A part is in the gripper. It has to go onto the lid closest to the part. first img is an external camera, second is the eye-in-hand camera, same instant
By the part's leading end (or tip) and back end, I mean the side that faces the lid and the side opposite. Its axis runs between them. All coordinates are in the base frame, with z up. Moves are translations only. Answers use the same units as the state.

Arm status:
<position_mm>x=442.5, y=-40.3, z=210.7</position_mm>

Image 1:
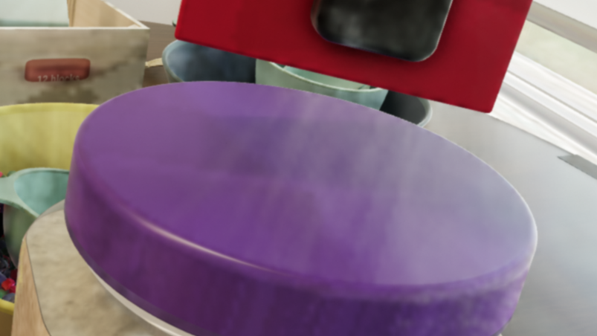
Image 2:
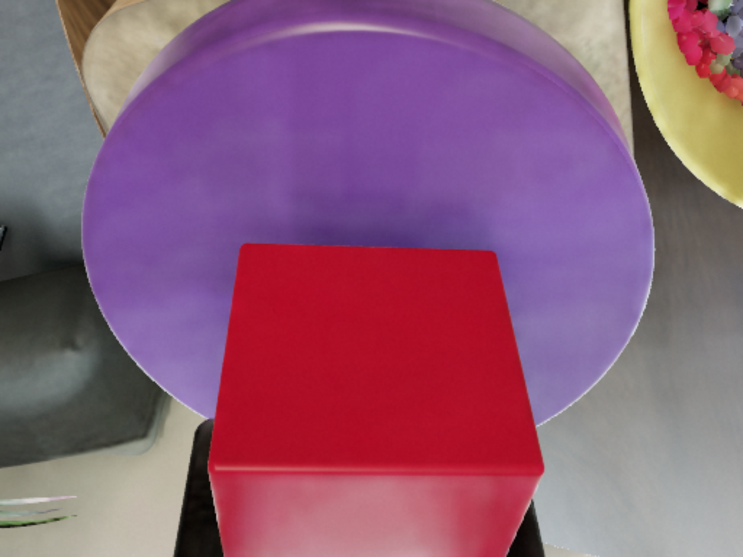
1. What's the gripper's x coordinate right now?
442.5
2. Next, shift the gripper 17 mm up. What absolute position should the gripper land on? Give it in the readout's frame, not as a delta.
x=442.5, y=-40.3, z=227.7
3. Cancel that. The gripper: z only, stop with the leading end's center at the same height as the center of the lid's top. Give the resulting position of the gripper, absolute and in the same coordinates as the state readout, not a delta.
x=442.5, y=-40.3, z=189.0
